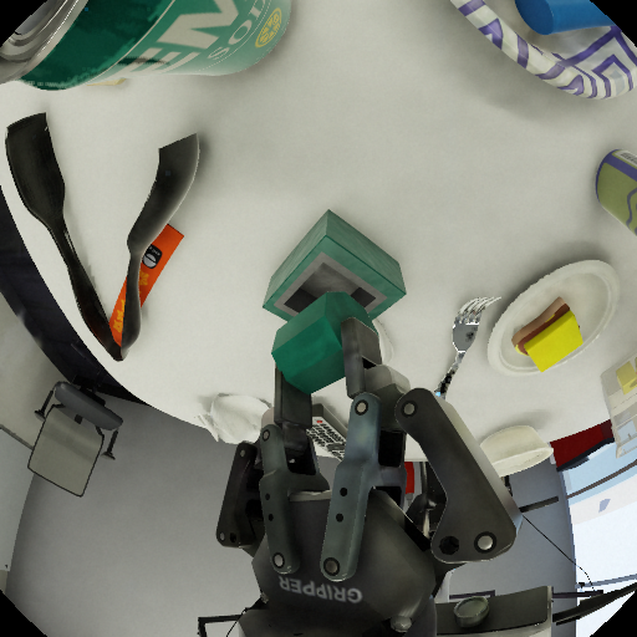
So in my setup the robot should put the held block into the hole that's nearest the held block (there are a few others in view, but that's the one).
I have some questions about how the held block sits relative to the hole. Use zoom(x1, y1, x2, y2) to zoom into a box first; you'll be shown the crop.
zoom(220, 240, 420, 440)
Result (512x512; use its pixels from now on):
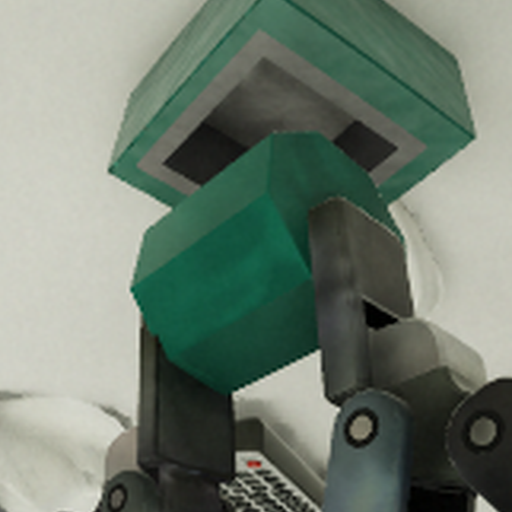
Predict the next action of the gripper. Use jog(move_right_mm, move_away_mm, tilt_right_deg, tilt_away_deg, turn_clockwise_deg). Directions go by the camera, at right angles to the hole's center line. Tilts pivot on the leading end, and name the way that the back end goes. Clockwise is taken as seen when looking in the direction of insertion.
jog(-0.3, 0.4, 1, 2, -6)
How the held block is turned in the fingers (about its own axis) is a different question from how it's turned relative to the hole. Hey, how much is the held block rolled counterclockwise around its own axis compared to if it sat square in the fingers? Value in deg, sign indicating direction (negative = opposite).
5
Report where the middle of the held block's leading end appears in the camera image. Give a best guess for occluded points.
(277, 198)
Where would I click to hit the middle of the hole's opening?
(278, 156)
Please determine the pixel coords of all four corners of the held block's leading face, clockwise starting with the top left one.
(186, 218), (312, 124), (374, 177), (247, 260)
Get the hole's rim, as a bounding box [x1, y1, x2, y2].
[161, 56, 399, 236]
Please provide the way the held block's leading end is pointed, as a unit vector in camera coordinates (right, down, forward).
[0.09, -0.69, 0.72]
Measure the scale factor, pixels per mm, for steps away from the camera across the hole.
3.2
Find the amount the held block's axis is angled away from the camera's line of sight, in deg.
44
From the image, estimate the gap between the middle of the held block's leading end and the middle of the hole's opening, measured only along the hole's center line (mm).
15
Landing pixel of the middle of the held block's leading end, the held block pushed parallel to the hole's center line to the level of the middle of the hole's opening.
(279, 155)
